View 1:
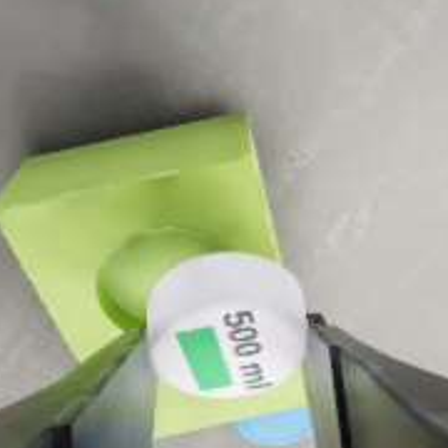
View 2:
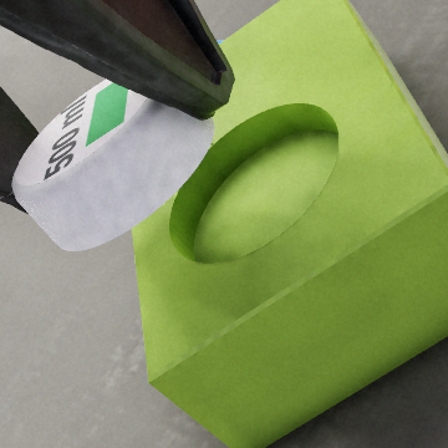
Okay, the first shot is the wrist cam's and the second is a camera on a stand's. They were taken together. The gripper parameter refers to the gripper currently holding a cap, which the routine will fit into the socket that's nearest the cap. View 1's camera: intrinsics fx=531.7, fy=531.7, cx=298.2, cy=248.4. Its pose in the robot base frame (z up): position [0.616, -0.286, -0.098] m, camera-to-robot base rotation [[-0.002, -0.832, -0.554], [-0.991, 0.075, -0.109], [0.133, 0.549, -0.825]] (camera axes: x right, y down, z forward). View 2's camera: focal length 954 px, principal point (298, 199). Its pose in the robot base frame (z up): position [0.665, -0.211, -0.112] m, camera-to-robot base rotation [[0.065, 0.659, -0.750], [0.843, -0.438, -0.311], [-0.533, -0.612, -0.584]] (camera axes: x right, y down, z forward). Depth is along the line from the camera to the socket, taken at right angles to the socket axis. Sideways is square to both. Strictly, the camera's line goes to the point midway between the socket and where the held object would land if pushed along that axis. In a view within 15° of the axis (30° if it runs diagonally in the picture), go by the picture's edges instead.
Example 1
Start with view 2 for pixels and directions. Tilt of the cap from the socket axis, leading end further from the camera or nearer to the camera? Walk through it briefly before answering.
If it were straight, the cap would be seen about 62° from end-on
It's seen about 69° from end-on
Its back end leans 69 - 62 = 7° further from the camera, so its leading end points nearer to the camera
Answer: nearer

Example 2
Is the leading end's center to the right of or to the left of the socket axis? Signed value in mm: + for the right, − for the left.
-14.2

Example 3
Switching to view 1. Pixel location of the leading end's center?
(227, 309)

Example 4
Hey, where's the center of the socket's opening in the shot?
(173, 290)

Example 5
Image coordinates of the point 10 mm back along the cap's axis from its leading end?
(229, 346)

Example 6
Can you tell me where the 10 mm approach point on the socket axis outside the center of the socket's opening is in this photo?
(170, 318)

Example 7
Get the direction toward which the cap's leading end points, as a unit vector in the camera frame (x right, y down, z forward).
[-0.13, -0.66, 0.74]

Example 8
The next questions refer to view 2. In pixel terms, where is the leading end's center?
(133, 178)

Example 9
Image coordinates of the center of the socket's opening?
(251, 179)

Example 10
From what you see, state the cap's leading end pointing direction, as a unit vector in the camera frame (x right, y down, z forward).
[0.54, 0.70, 0.47]

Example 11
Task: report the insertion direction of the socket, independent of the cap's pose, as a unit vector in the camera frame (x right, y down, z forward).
[0.53, 0.61, 0.58]

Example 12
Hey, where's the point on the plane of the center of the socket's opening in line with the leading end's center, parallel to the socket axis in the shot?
(190, 233)

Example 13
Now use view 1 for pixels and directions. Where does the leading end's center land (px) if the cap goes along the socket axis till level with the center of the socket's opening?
(226, 267)
